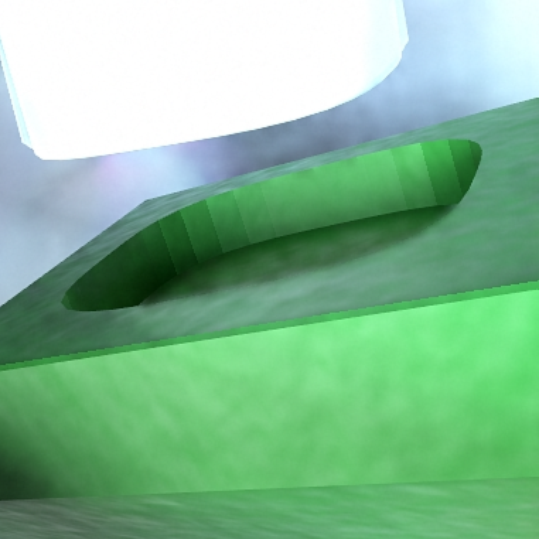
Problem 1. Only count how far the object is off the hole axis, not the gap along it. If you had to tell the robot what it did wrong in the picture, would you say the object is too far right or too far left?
I'd say it's too far left.
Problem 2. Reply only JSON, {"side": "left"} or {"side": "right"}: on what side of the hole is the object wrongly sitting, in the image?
{"side": "left"}
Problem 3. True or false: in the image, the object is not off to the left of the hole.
False
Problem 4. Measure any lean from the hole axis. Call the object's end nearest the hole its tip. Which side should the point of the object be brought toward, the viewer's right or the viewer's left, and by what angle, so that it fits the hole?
The viewer's right, 6.1°
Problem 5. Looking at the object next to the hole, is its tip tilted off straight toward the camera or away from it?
Its tip is tilted off away from the camera.
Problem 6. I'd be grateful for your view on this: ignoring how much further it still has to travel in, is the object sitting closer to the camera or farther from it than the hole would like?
farther
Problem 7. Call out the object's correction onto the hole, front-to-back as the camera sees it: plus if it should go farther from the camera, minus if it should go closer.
-23.4 mm
